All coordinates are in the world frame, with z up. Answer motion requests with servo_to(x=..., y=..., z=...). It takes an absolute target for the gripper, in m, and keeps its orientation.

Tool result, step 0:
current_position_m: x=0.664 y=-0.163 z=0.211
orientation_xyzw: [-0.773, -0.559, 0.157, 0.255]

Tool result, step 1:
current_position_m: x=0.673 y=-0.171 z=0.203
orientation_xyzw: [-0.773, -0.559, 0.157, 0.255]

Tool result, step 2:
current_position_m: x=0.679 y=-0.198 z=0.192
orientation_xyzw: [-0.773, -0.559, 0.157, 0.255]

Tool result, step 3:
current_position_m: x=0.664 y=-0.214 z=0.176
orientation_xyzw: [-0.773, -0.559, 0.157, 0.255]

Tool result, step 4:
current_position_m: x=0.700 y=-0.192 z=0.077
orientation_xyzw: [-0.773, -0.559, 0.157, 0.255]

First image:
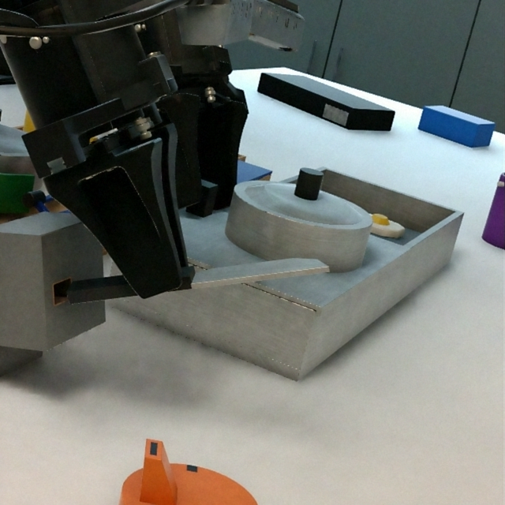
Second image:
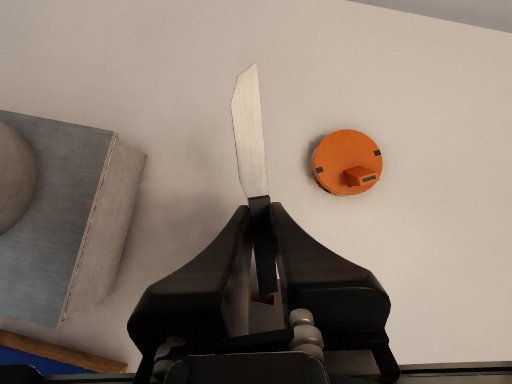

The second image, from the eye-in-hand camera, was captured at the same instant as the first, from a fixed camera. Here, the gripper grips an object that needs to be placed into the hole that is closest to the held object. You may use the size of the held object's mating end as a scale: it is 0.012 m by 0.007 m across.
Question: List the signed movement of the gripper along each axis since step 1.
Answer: x=0.027 y=-0.021 z=-0.126

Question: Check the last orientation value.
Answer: [-0.773, -0.559, 0.157, 0.255]

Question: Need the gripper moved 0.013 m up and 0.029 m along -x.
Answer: servo_to(x=0.671, y=-0.192, z=0.090)
